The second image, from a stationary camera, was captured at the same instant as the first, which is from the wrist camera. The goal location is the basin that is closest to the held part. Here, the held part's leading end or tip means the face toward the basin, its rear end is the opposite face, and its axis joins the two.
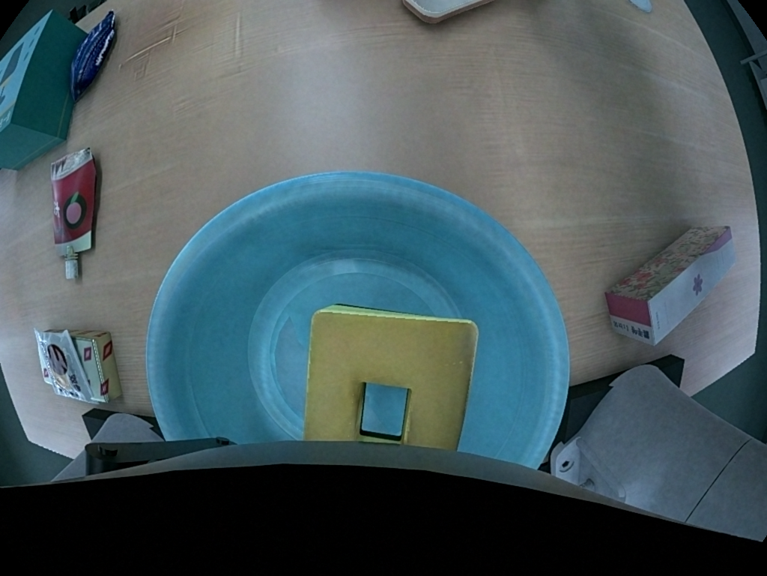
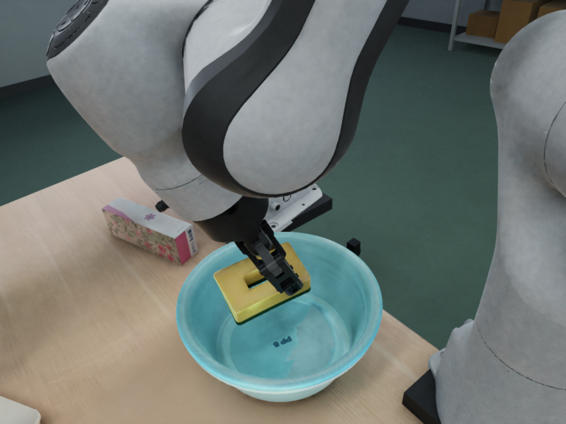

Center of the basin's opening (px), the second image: (279, 300)
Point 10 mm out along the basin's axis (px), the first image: (347, 422)
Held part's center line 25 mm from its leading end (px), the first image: (380, 430)
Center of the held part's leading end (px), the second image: (264, 288)
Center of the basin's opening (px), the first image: (349, 413)

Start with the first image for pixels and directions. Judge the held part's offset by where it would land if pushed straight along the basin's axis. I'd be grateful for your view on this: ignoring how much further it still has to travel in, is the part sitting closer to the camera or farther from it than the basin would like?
closer

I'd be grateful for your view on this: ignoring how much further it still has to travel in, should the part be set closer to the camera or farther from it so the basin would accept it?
farther
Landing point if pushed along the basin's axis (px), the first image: (384, 400)
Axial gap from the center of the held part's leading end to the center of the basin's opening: 0.0101 m

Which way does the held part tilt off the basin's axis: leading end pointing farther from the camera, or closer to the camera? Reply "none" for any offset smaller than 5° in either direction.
Farther

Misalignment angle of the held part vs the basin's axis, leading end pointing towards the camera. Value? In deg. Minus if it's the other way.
-6.4
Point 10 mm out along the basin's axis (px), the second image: (278, 294)

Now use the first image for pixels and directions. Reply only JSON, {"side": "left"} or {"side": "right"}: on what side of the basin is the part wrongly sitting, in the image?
{"side": "right"}
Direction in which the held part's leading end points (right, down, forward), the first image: [0.08, 0.01, 1.00]
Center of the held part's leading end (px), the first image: (384, 409)
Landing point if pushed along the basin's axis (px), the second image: (265, 294)

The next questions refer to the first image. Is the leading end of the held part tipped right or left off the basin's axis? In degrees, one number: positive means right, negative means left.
6.5

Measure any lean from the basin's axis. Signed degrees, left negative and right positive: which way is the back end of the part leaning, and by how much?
-6.5°
